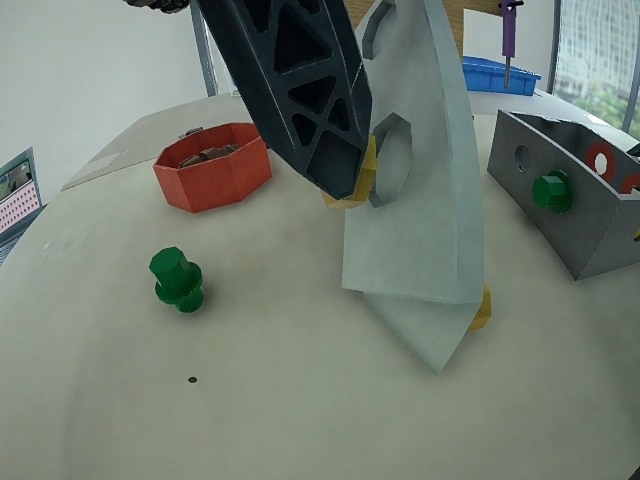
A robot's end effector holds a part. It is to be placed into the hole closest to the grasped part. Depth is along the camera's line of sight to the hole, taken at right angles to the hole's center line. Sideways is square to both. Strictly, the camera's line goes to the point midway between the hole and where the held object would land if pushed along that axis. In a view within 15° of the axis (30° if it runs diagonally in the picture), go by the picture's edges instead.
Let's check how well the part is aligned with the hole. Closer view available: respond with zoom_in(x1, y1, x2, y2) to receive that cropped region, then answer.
zoom_in(260, 100, 460, 300)
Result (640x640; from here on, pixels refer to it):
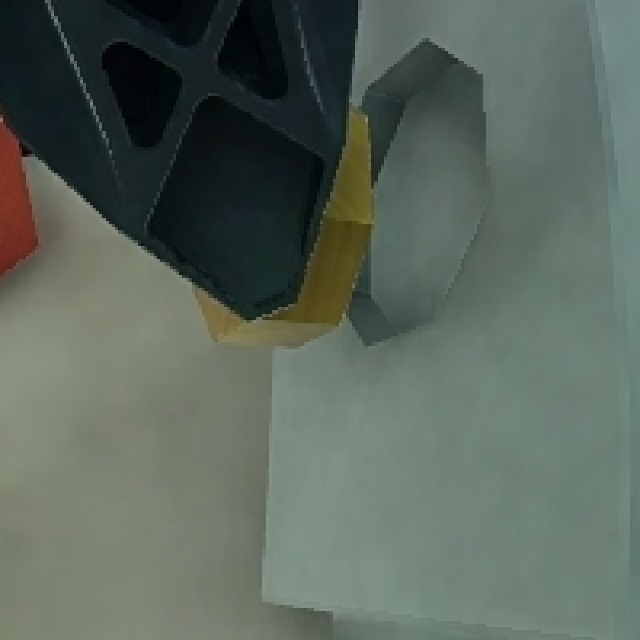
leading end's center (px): [316, 215]
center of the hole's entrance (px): [397, 191]
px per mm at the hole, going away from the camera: 4.4
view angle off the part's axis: 68°
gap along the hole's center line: 9.0 mm
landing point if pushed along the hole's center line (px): [388, 230]

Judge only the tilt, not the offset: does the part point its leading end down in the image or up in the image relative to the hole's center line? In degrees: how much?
up, 5°

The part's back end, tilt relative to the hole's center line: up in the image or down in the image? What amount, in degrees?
down, 5°
